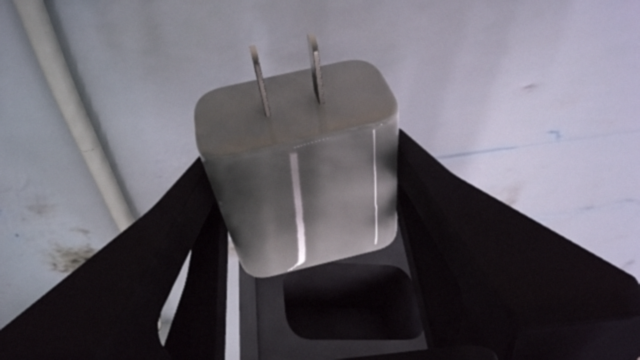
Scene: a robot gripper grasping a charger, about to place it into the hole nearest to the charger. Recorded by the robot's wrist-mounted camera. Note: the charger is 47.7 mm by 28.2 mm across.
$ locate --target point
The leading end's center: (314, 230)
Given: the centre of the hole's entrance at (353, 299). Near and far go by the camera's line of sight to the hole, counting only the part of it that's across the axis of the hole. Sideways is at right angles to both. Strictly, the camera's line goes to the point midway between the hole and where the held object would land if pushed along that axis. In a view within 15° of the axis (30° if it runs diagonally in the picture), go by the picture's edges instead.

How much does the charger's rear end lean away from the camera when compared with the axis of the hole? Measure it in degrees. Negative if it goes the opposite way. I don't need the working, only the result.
-9
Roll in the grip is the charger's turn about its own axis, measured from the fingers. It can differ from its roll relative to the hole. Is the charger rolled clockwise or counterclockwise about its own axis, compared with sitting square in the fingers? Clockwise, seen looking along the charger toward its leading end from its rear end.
Counterclockwise
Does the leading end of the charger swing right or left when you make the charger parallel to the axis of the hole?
Left
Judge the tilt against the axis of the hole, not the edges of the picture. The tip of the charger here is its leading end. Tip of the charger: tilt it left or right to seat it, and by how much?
Left by 18°
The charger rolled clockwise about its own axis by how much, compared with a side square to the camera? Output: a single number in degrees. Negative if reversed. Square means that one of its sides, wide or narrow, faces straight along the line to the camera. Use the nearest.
-5
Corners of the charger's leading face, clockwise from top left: (235, 215), (374, 182), (402, 246), (245, 285)
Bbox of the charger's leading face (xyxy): [235, 182, 402, 285]
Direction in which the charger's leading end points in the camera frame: [0.10, 0.70, 0.71]
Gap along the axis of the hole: 32.1 mm
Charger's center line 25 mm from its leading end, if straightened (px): (336, 172)
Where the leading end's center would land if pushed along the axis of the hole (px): (293, 288)
